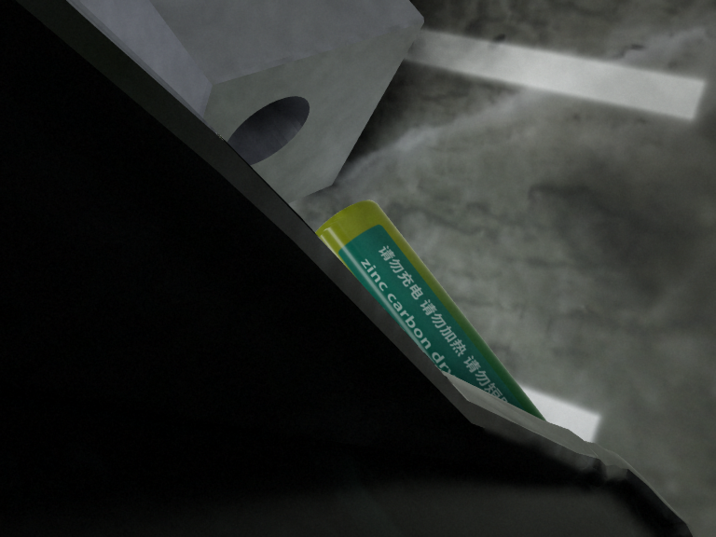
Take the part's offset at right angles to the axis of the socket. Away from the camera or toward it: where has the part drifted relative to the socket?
Toward it
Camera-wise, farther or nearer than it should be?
Nearer
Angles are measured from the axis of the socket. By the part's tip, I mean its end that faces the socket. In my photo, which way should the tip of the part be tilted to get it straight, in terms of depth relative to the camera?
Toward the camera
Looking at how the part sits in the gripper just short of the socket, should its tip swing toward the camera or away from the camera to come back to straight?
Its tip should swing 2° toward the camera.
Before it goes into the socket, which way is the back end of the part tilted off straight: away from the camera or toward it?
The back end is tilted 2° toward the camera.
